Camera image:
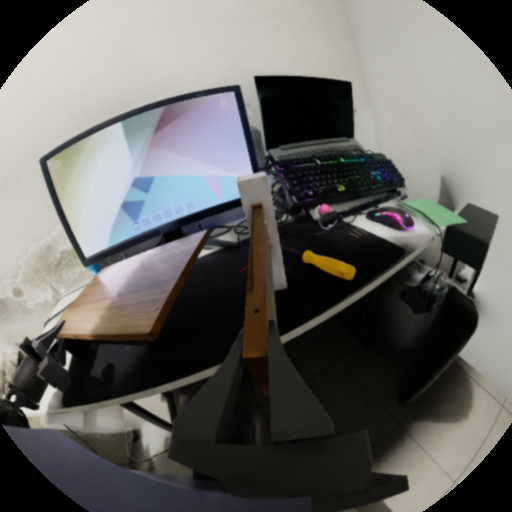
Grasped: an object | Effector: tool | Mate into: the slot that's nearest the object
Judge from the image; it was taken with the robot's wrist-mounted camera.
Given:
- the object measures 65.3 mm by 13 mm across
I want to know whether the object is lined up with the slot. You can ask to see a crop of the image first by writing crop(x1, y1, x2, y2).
crop(160, 110, 400, 350)
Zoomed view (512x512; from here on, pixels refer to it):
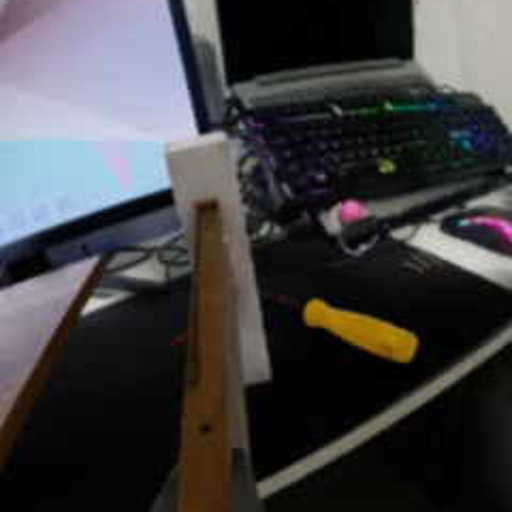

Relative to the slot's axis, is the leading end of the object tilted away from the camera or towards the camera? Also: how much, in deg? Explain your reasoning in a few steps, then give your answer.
If it were straight, the object would be seen about 25° from end-on
It's seen about 26° from end-on
Its back end leans 26 - 25 = 1° away from the camera, so its leading end points towards the camera
Answer: towards, 1°

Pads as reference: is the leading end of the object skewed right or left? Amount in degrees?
0°

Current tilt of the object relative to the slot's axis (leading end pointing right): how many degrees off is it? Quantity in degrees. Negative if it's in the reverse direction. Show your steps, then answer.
Leading end at (217, 256)
50 mm back along its center line: (218, 296)
If it were straight, that would be at (226, 293)
The difference has a component of 7.9 px left
At about 1.84 px/mm, that's 7.9 / 1.84 = 4.3 mm
Its back end leans asin(4.3 / 50) = 5° that way, so its leading end points right
Answer: 5

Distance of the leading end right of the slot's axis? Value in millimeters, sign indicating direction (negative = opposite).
0.1

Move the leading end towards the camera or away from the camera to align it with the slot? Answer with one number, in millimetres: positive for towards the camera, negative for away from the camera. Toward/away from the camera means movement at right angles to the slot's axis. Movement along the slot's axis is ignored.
0.1
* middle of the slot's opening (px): (216, 251)
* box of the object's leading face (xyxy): [197, 207, 236, 300]
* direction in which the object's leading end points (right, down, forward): [0.01, -0.54, 0.84]
